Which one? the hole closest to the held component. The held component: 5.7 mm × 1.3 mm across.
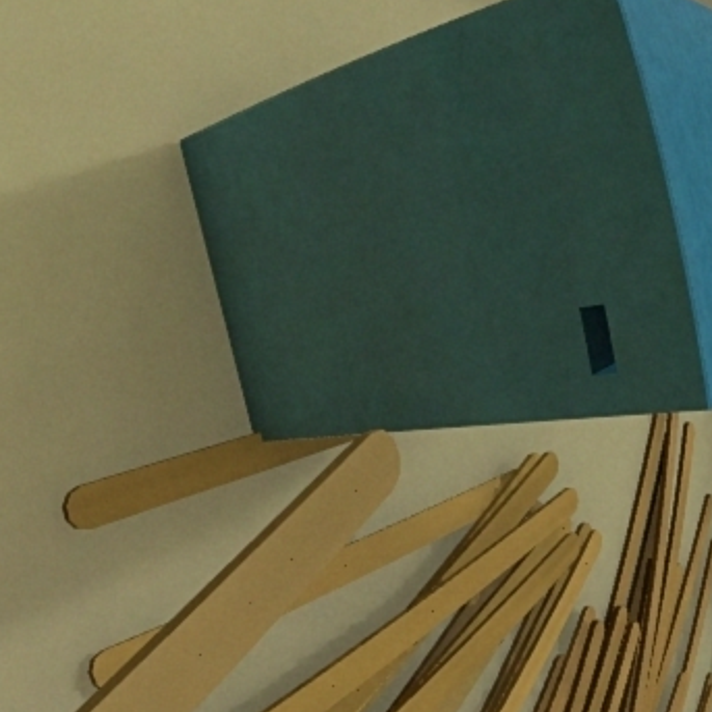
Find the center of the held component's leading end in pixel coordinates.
(390,447)

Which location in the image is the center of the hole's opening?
(598,340)

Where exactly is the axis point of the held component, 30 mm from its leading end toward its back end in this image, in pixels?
(184,663)

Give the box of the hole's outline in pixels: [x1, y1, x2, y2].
[578, 303, 617, 375]

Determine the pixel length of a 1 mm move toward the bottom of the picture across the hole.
9.4

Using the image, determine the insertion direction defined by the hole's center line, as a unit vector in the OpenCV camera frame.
[0.70, -0.30, 0.65]

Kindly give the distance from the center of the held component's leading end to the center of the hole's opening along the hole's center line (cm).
2.77 cm

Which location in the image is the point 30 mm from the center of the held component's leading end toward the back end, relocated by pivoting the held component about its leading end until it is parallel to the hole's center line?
(122,574)

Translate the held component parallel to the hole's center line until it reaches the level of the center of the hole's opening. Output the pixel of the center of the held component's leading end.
(535,377)

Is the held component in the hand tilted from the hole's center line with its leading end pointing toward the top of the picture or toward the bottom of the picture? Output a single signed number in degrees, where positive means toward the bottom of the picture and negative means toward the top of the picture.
-14

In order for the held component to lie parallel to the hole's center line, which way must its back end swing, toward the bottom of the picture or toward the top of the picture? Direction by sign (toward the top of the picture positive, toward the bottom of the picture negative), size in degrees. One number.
14

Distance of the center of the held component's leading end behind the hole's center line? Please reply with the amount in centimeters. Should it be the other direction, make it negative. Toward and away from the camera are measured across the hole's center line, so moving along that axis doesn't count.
0.93

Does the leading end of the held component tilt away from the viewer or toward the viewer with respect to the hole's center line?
away

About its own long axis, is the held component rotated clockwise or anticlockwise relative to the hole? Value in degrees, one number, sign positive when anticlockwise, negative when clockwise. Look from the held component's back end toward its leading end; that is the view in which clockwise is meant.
-1
